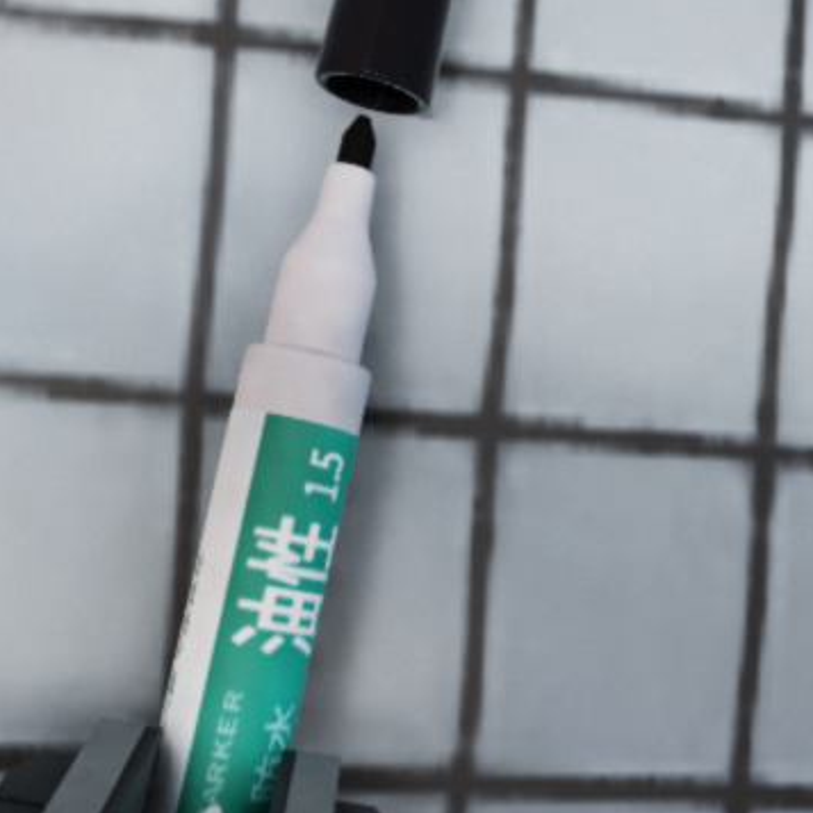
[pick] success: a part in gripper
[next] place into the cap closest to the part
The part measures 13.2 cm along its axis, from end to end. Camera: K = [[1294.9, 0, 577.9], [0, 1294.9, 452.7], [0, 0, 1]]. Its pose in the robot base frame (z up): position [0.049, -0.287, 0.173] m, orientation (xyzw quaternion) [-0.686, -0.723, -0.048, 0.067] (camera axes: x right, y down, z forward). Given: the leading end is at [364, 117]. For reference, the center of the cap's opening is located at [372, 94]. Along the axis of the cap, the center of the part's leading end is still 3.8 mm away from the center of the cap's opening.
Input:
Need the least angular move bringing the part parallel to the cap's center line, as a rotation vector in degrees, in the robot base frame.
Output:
[1, 4, -1]
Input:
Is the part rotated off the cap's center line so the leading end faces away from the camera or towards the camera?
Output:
Away
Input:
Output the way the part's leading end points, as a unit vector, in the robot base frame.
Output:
[-0.99, 0.15, -0.07]
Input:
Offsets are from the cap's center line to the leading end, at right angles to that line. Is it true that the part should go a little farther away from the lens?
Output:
Yes
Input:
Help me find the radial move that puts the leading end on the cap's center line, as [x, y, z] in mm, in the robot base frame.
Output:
[0.0, 0.2, -2.7]
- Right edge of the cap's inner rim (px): [418, 107]
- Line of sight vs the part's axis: 70 deg
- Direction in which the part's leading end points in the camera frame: [0.19, -0.97, 0.13]
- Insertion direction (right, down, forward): [0.21, -0.98, 0.06]
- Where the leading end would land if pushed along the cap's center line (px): [371, 87]
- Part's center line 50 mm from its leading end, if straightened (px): [274, 510]
